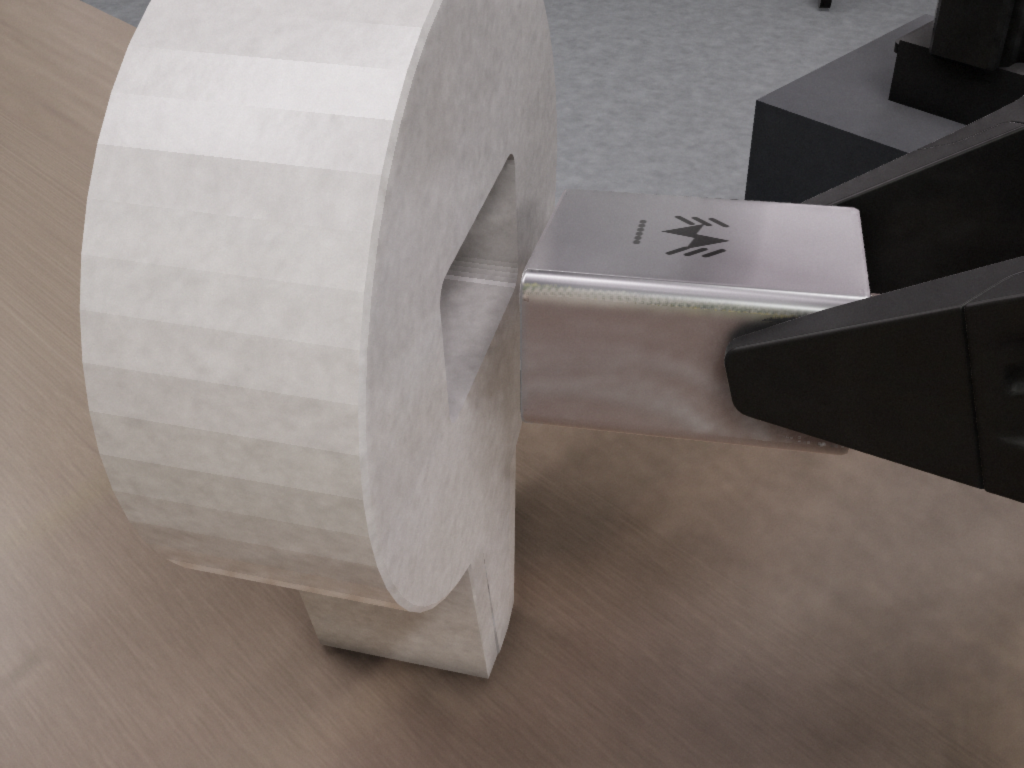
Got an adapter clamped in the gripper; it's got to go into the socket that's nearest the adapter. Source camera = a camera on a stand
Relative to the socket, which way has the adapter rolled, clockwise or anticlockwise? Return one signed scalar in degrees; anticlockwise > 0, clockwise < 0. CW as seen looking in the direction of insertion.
-11
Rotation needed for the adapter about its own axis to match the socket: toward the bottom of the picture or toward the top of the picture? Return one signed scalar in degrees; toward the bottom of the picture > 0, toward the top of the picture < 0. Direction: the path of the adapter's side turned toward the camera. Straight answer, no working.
11
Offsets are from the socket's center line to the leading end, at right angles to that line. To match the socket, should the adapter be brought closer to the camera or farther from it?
Closer
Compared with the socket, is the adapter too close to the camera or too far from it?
Too far
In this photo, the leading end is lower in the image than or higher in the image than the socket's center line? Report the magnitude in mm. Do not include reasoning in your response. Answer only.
lower, 1.3 mm
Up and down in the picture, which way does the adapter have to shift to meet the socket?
Up
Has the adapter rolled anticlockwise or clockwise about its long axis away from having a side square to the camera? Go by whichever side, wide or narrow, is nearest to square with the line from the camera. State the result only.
anticlockwise
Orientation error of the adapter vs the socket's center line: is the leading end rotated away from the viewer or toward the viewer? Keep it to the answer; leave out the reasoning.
toward
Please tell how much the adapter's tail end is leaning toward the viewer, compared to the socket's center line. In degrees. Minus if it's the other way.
-2
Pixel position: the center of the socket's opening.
x=483, y=284
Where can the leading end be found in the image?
x=542, y=299
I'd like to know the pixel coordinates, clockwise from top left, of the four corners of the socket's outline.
x=514, y=145, x=518, y=280, x=451, y=432, x=438, y=289
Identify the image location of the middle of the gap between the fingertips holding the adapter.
x=736, y=324
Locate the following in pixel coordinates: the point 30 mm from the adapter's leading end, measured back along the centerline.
x=719, y=314
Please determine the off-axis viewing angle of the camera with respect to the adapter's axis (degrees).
80 deg
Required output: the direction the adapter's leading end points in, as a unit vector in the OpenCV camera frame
[-0.98, -0.10, 0.19]
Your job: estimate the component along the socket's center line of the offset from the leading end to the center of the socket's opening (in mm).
10.0 mm
